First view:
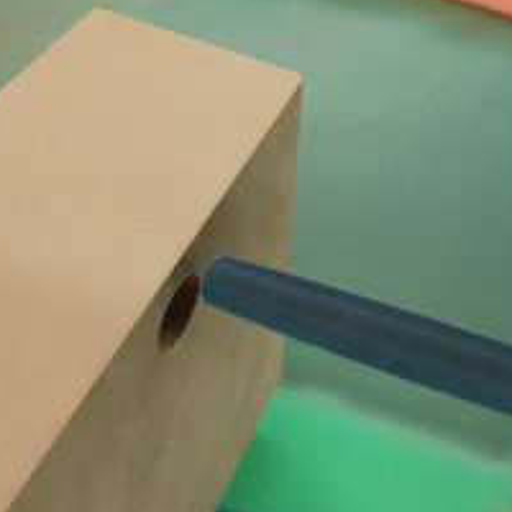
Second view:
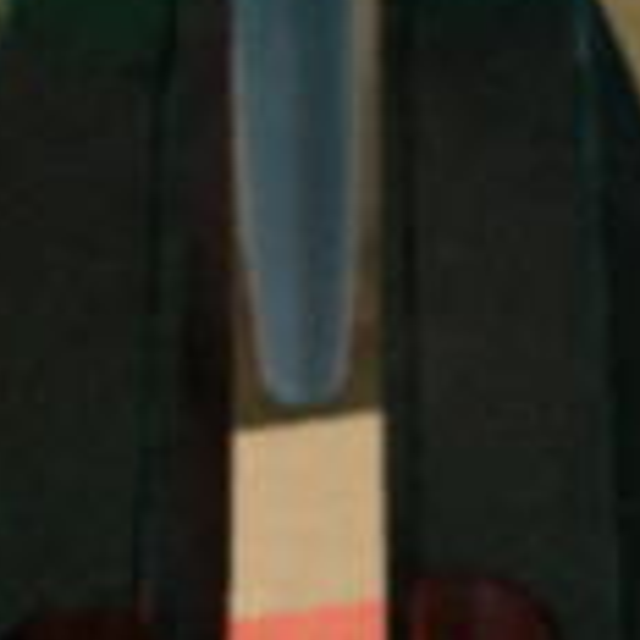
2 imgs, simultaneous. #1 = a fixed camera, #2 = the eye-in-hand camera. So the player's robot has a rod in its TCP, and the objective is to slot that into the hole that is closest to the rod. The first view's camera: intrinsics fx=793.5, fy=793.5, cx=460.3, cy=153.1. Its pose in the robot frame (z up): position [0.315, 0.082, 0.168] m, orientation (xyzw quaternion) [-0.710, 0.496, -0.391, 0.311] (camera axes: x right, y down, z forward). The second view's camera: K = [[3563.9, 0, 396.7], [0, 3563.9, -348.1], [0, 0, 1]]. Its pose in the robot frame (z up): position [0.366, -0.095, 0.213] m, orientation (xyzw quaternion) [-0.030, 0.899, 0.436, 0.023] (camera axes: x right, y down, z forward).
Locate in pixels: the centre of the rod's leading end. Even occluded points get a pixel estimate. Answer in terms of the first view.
(207, 276)

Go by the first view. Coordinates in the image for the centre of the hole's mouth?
(179, 312)

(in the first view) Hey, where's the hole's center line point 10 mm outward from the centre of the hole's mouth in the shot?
(269, 344)

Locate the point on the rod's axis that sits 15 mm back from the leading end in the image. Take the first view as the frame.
(350, 324)

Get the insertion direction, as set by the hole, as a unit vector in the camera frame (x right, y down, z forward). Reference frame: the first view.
[-0.95, -0.31, 0.05]

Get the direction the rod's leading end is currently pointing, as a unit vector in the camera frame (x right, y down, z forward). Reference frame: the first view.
[-0.95, -0.32, 0.02]

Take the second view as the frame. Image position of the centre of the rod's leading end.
(303, 376)

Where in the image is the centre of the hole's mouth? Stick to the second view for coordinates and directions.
(305, 303)

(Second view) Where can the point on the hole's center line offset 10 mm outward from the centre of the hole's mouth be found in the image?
(308, 225)

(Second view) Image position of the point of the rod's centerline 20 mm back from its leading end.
(299, 210)

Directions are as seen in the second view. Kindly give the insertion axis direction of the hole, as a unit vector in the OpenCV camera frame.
[-0.03, 0.62, 0.78]

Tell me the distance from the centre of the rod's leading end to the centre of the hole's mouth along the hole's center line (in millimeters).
2.7

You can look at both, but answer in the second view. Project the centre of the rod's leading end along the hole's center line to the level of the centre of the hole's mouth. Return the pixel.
(303, 396)

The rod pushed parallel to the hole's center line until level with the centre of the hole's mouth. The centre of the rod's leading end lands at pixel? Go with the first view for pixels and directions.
(182, 267)

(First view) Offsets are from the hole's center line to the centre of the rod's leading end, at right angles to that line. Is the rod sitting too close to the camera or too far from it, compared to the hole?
Too close

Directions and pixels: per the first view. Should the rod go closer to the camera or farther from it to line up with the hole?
Farther

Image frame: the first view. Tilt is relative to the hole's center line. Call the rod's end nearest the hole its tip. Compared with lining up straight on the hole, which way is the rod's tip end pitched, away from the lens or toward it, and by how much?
Toward the lens, 1.8°

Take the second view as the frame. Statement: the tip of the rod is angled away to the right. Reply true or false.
true

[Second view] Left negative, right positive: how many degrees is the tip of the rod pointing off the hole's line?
1.5°
